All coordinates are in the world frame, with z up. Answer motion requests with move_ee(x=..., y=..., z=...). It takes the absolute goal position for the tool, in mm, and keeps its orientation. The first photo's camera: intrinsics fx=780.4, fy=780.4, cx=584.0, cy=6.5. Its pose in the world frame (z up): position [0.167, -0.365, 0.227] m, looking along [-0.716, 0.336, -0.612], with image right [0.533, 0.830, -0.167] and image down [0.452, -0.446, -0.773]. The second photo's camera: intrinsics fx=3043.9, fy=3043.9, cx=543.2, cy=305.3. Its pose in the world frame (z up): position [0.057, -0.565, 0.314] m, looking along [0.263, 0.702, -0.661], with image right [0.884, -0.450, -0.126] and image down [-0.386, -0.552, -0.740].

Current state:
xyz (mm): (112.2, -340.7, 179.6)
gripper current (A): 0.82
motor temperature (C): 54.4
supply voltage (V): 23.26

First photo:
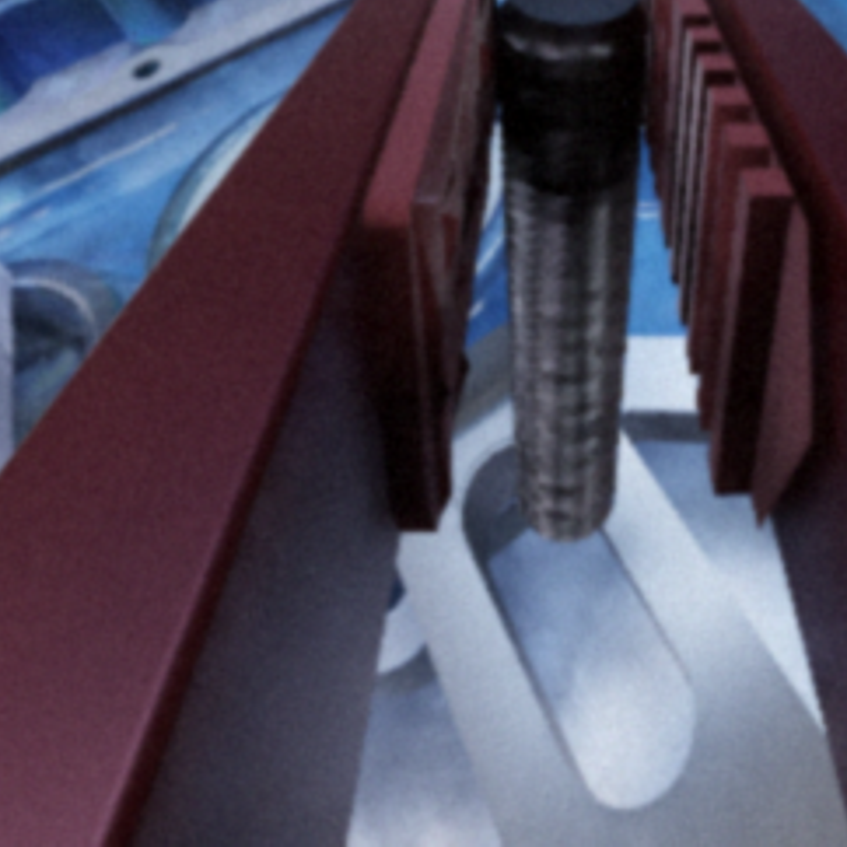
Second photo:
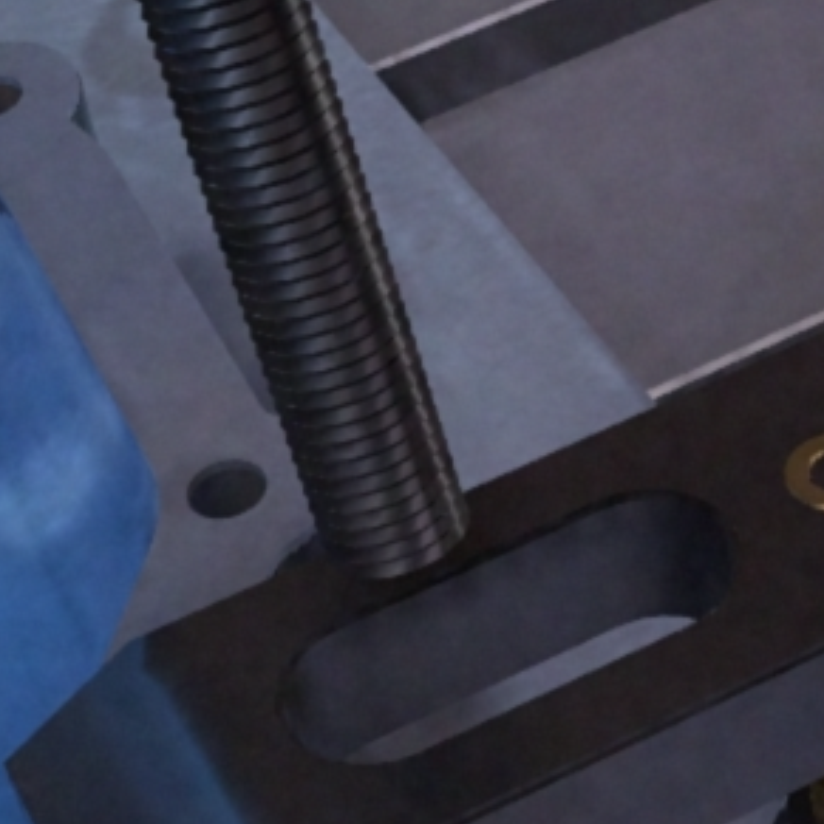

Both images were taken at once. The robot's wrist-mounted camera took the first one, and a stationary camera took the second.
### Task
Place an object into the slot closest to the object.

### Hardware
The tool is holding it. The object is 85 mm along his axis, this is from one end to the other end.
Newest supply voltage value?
23.26 V
